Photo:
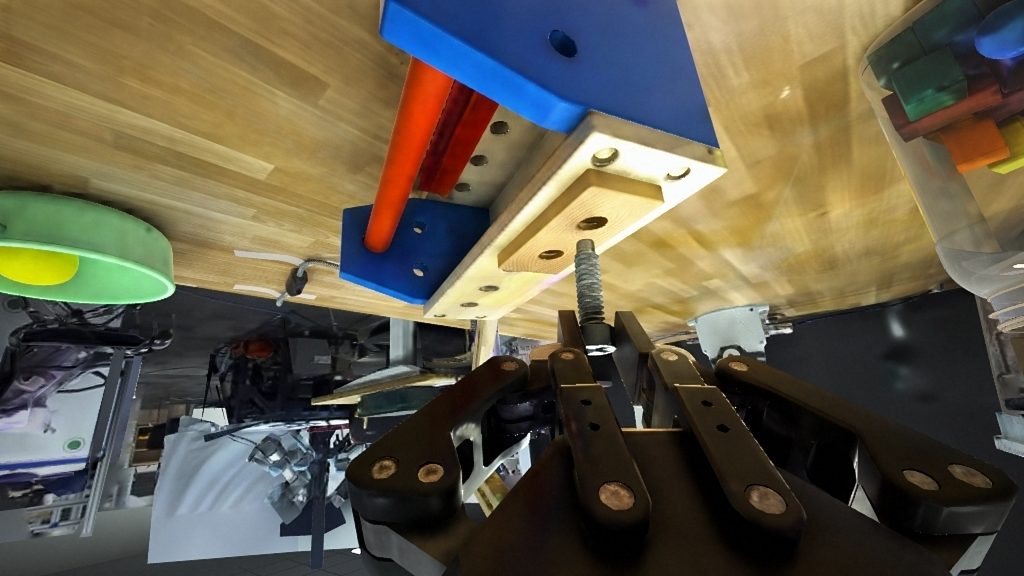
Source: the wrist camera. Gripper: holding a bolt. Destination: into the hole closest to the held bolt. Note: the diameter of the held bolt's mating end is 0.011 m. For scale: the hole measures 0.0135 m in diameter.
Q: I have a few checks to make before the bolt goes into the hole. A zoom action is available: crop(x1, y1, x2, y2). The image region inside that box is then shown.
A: crop(510, 200, 650, 340)
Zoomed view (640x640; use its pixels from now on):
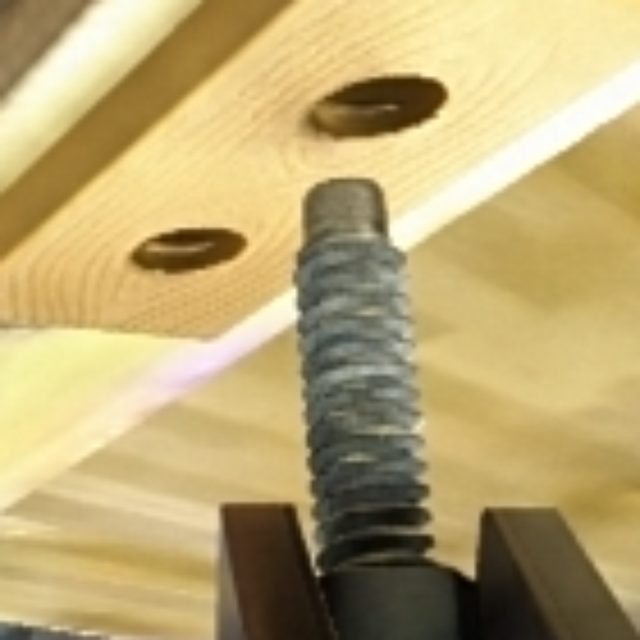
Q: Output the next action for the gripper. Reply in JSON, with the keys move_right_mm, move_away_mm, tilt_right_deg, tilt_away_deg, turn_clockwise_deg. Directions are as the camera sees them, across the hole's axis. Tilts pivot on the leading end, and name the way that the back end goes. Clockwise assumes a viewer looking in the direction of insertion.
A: {"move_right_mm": 4.9, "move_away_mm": -5.3, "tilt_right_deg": 3, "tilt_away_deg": 3, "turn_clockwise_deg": 0}
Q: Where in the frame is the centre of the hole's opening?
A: (379, 109)
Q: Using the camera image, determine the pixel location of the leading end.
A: (342, 192)
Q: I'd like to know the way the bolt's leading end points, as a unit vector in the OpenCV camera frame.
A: [-0.02, -0.93, 0.36]
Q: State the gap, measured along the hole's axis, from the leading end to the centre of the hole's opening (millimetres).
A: 6 mm
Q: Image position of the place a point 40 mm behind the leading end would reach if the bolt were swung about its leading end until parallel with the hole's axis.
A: (403, 576)
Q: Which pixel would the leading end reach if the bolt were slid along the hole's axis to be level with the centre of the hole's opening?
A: (334, 140)
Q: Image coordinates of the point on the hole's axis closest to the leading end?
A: (388, 162)
